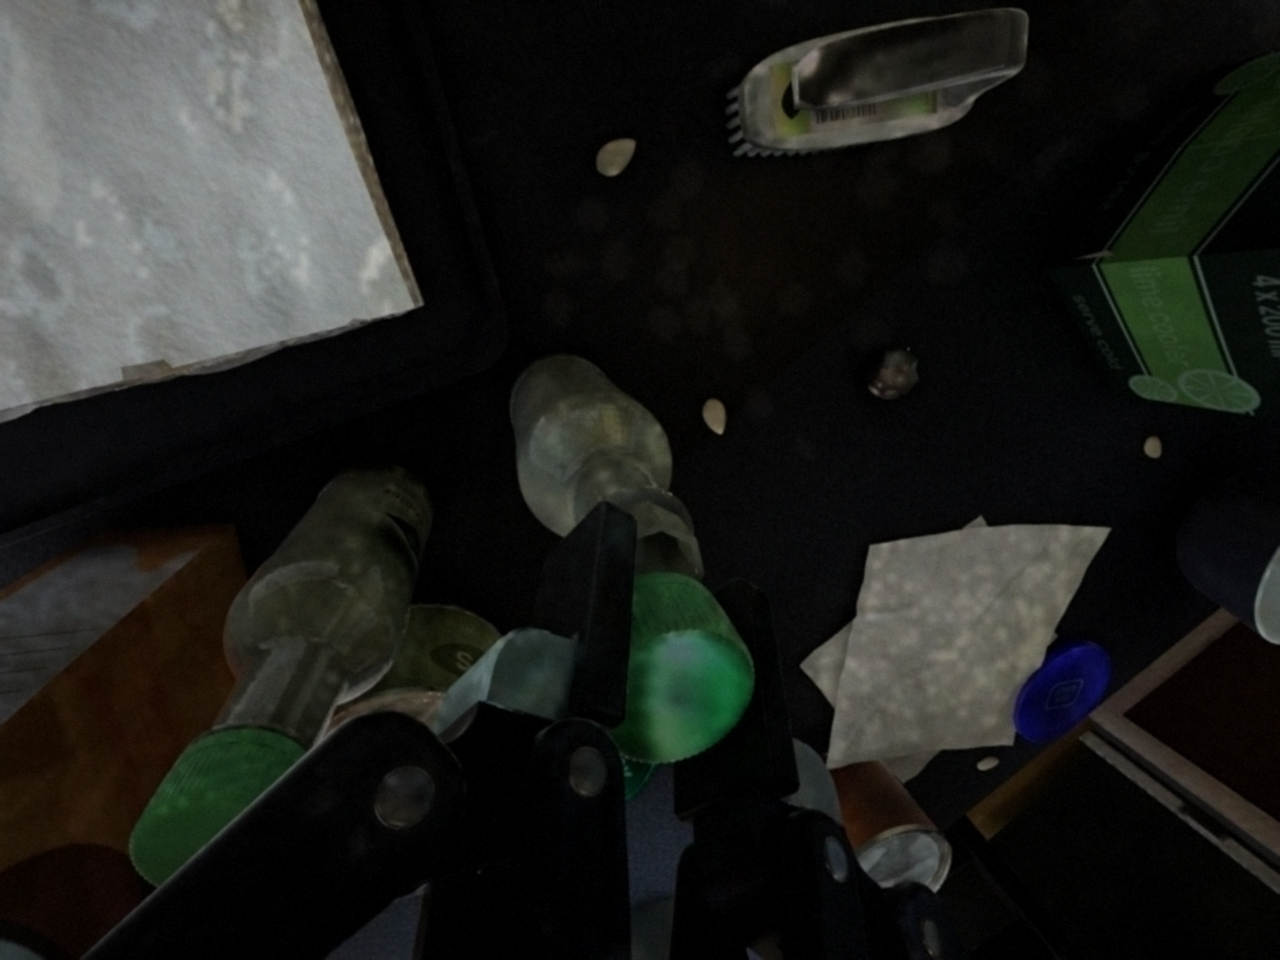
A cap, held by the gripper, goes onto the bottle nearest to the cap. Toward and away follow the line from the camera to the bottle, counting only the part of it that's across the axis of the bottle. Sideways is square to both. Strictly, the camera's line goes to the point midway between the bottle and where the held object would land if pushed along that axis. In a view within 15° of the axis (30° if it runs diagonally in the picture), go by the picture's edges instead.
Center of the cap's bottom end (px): (650, 637)
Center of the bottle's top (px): (654, 573)
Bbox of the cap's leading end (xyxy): [576, 571, 720, 697]
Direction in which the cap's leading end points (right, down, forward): [-0.24, -0.35, 0.91]
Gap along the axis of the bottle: 14 mm
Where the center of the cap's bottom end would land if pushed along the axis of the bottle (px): (632, 596)
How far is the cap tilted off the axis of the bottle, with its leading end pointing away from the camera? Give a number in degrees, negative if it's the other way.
-1
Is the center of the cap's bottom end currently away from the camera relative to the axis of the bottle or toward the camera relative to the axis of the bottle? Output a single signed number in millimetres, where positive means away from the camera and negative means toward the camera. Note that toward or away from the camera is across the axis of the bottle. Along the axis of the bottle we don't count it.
3
